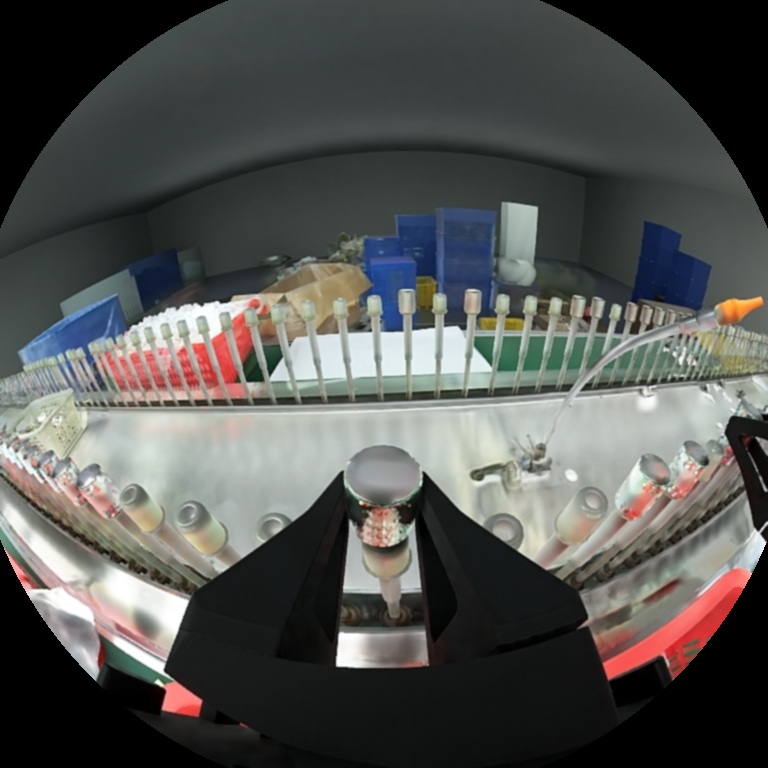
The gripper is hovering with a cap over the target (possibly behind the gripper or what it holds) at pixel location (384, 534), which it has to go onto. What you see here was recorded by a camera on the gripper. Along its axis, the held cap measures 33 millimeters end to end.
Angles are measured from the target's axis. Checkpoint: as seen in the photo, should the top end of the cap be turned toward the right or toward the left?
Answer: left
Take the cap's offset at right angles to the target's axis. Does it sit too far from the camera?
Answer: Yes.
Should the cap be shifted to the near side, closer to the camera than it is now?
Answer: Yes
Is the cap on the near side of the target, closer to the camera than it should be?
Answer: No
